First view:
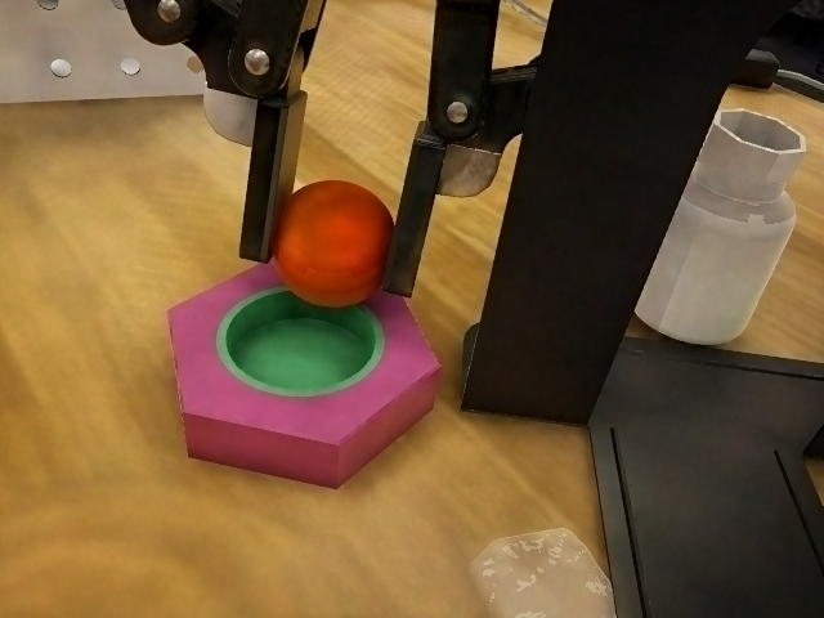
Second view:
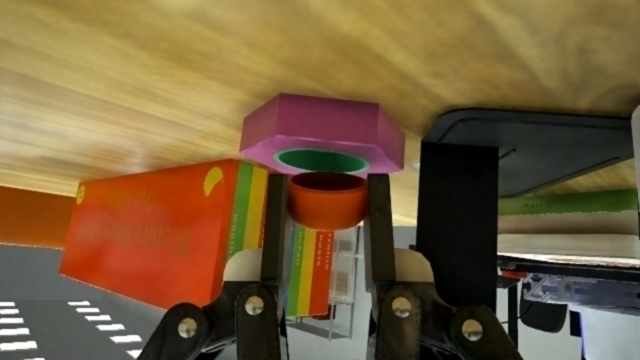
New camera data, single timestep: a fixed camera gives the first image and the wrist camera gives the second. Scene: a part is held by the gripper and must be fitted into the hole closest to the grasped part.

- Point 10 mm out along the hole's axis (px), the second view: (319, 186)

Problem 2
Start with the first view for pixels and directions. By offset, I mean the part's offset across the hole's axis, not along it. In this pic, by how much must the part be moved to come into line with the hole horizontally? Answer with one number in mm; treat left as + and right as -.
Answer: +7.2 mm
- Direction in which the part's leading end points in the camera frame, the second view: [0.03, -0.97, -0.25]
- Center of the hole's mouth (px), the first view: (302, 335)
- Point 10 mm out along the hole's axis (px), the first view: (302, 303)

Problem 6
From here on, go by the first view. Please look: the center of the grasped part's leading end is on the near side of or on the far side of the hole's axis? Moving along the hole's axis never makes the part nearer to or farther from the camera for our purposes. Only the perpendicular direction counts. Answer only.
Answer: Far side

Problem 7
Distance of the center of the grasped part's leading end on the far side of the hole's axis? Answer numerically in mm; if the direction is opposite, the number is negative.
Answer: 18.3
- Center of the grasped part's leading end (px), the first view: (334, 254)

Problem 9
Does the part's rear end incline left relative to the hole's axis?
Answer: Yes
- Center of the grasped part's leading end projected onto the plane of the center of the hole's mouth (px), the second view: (330, 150)
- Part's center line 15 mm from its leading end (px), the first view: (334, 223)
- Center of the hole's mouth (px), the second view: (321, 162)
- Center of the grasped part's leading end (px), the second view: (327, 180)
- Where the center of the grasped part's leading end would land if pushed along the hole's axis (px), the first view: (332, 289)
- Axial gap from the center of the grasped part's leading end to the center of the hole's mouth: 11.1 mm

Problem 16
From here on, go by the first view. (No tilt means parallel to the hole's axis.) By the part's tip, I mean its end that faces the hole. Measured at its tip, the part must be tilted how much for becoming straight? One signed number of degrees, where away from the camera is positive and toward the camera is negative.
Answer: -26°

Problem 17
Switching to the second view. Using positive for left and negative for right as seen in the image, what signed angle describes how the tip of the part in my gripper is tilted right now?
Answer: 3°
